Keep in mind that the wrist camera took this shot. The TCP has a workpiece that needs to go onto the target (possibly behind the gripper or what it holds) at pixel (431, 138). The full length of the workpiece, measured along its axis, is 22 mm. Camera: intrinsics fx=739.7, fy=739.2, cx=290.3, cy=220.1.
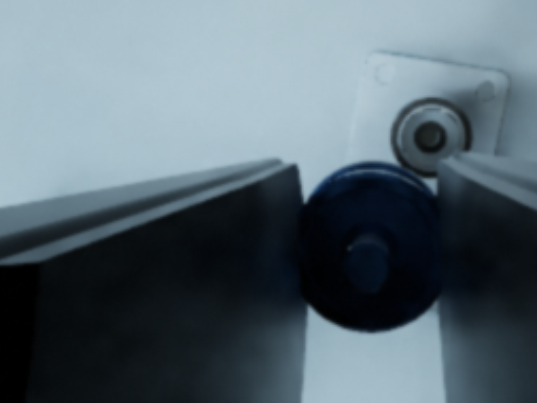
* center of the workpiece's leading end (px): (372, 231)
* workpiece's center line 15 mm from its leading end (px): (368, 254)
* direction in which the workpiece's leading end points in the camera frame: [0.13, -0.10, 0.99]
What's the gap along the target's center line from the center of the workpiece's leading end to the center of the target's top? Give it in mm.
Can't tell exactly when looking along the axis: probably 3 to 14 mm. A side view would help.
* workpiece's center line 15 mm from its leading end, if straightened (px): (366, 264)
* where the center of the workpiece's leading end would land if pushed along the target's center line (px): (374, 219)
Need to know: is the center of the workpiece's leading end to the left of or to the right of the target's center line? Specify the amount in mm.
5.7 mm left
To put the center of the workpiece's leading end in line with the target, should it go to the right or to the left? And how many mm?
5.7 mm right
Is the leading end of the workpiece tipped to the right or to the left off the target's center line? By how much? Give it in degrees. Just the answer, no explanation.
1° left
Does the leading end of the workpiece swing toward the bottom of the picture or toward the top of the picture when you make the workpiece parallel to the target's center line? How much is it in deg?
3° up
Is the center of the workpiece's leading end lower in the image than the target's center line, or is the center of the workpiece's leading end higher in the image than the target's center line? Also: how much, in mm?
8.6 mm lower
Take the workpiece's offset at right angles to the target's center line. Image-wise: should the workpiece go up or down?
Up
